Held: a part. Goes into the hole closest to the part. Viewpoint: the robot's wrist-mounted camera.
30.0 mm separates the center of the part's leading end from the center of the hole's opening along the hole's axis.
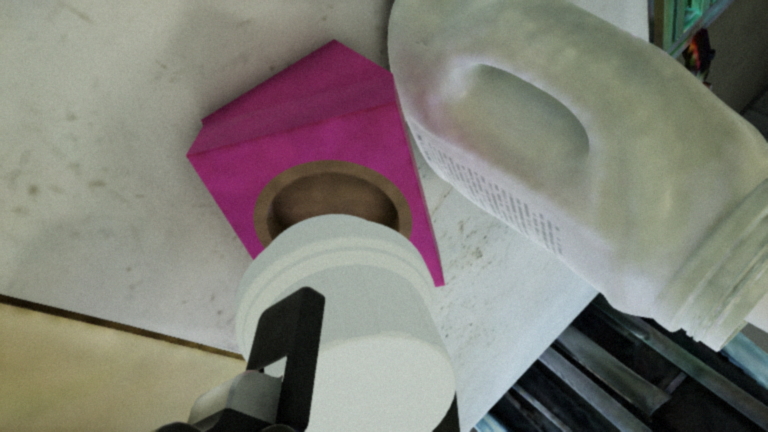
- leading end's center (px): [330, 275]
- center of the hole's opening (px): [333, 226]
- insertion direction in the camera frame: [-0.03, -0.64, 0.77]
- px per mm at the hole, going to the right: 2.2
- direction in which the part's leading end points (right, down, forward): [-0.25, -0.49, 0.84]
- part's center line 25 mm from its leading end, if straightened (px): [325, 326]
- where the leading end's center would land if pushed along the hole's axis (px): [334, 227]
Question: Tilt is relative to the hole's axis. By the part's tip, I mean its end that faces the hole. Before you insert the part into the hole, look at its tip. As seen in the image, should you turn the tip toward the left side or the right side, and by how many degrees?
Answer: The right side, 11 degrees
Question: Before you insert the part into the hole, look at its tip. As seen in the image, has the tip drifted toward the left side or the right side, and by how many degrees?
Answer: The left side, 11 degrees
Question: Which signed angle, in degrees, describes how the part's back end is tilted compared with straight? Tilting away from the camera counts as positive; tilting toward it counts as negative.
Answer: -11°
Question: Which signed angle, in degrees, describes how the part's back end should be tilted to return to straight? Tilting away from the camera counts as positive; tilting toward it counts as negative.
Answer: +11°
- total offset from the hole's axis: 0.4 mm
